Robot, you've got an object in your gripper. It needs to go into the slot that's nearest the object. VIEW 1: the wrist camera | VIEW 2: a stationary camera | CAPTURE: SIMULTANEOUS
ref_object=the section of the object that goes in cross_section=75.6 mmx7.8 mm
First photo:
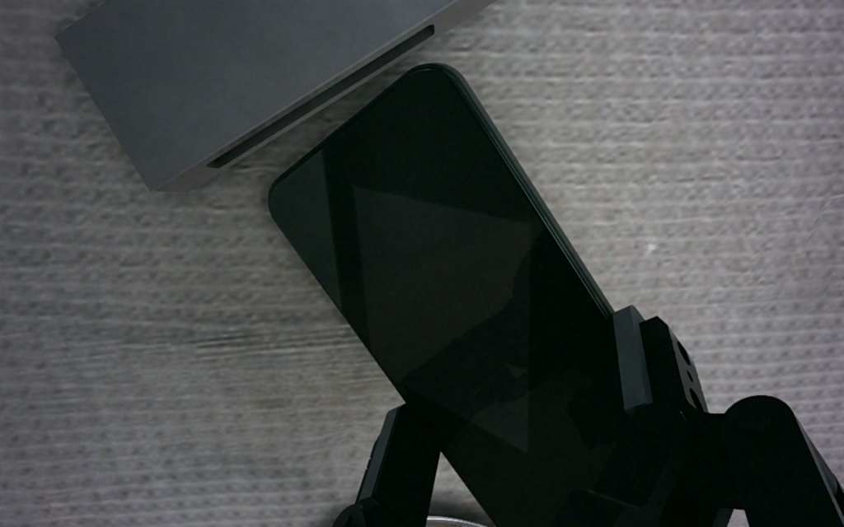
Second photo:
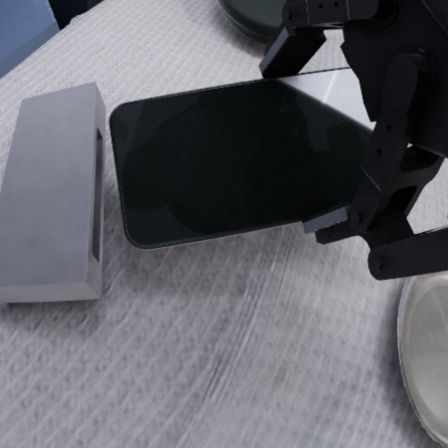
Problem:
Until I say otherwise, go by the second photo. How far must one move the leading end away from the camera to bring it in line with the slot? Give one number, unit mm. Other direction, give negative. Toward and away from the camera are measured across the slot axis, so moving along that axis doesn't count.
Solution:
+2.9
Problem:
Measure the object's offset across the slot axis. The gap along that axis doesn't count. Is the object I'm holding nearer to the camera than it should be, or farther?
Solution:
It's nearer than it should be.
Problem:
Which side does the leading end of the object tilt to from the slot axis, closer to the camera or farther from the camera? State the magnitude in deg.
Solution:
6° closer
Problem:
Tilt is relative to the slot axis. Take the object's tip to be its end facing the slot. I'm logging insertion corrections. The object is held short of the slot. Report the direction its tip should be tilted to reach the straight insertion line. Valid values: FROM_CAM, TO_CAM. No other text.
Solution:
FROM_CAM
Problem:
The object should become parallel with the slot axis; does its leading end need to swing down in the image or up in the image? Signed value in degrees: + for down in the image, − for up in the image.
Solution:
0
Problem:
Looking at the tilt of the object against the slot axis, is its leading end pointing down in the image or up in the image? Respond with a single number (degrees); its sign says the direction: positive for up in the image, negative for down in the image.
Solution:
0
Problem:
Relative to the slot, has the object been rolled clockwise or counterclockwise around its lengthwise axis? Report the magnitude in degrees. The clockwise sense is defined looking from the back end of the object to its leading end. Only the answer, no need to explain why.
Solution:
22° counterclockwise
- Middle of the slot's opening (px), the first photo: (320, 99)
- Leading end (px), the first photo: (339, 127)
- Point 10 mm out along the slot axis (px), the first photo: (337, 129)
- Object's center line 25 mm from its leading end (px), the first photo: (389, 199)
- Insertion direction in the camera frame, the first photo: [-0.50, -0.86, -0.07]
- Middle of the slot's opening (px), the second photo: (98, 187)
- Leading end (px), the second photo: (117, 176)
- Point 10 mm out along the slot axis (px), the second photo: (117, 184)
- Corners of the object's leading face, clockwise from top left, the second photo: (107, 114), (109, 119), (126, 242), (125, 241)
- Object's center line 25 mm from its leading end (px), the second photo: (167, 167)
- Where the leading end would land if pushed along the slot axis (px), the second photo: (95, 180)
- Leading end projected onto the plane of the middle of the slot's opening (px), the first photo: (320, 94)
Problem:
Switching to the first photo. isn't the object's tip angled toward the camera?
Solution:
yes
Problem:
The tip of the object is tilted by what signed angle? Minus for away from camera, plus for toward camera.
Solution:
+4°
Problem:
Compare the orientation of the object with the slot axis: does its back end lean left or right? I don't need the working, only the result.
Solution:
Right
